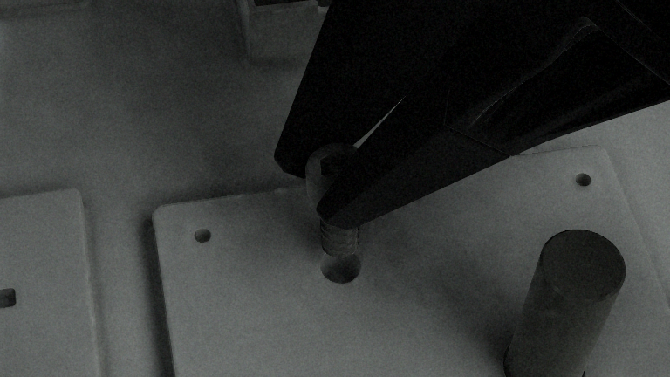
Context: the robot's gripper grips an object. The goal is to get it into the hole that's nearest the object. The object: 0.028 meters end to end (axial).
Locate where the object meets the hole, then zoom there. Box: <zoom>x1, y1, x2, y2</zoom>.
<zoom>290, 200, 390, 300</zoom>
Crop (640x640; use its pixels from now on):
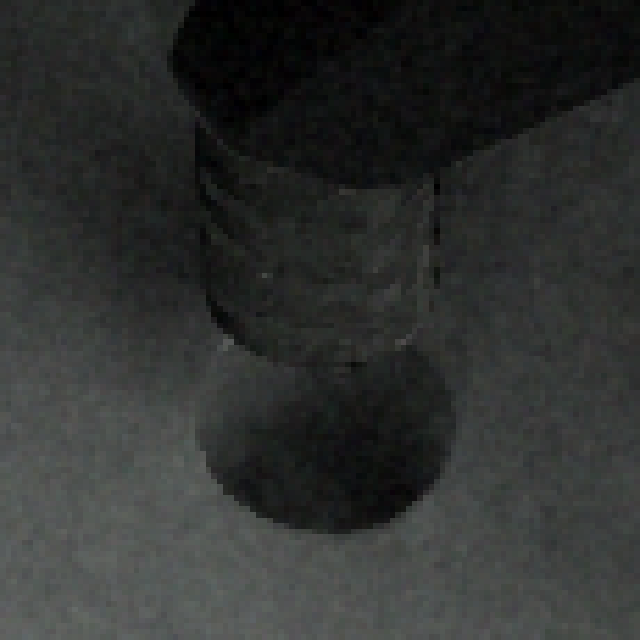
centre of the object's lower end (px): (321, 281)
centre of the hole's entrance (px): (323, 419)
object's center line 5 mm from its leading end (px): (318, 199)
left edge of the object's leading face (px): (201, 276)
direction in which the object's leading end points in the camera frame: [0.02, 0.59, 0.81]
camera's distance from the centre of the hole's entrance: 28.2 cm
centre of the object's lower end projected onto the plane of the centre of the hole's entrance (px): (313, 376)
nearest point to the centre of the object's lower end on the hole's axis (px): (331, 324)
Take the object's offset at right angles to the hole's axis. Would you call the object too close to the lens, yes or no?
No
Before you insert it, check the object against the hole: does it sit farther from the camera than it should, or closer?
Farther
